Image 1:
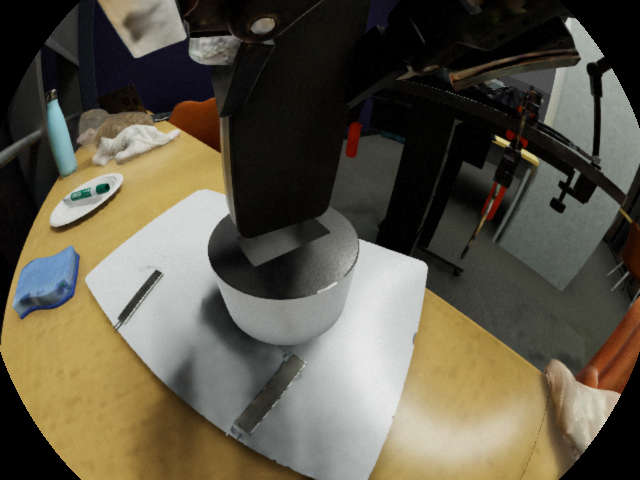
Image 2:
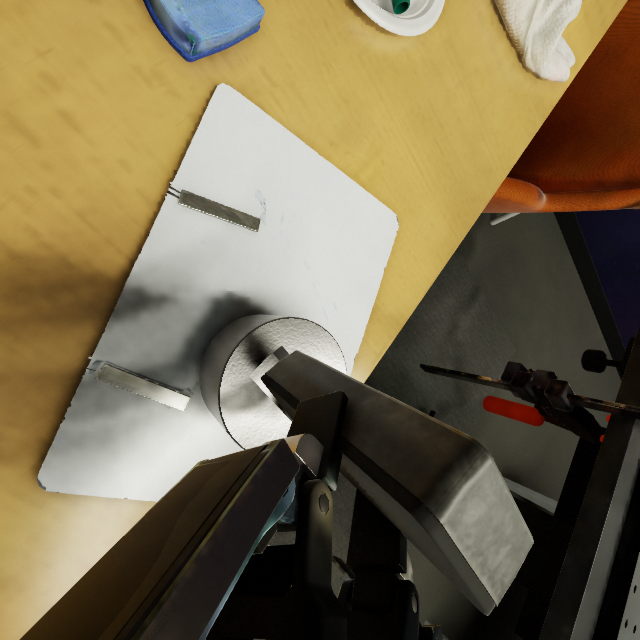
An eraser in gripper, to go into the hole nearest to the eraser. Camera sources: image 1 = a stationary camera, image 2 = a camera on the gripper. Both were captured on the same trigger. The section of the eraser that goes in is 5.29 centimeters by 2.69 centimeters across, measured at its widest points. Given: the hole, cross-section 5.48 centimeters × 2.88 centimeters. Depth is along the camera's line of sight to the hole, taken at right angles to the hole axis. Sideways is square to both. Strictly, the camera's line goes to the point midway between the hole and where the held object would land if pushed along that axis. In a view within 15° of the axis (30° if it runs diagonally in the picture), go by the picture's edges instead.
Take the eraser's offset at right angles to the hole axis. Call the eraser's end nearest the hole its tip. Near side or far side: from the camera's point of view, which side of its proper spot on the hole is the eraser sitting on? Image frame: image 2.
Near side

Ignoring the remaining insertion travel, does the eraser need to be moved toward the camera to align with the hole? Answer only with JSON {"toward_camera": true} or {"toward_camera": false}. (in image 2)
{"toward_camera": false}

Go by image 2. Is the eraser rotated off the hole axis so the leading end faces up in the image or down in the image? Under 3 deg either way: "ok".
up

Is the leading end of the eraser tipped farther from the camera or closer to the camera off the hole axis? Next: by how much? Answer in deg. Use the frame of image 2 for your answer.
farther, 1 deg

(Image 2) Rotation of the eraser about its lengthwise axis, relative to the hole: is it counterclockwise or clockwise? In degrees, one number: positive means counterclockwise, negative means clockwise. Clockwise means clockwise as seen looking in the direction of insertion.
-4

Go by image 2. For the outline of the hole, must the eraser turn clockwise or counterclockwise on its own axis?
counterclockwise

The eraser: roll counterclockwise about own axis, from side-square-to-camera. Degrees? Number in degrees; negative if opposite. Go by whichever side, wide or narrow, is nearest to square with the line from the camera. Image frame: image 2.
-14
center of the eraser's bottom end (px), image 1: (277, 213)
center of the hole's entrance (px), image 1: (283, 235)
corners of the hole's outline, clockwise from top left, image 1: (233, 238), (305, 211), (331, 232), (254, 267)
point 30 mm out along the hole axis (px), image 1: (282, 192)
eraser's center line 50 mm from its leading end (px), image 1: (281, 125)
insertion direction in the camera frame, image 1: [-0.08, 0.76, 0.65]
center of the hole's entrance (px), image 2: (290, 387)
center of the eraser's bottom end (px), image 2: (297, 391)
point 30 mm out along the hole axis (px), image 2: (312, 399)
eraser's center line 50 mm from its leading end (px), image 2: (339, 423)
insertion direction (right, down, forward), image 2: [-0.52, -0.04, 0.85]
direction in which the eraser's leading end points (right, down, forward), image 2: [-0.46, -0.12, 0.88]
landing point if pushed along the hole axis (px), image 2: (284, 385)
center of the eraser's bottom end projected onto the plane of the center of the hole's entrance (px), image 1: (278, 239)
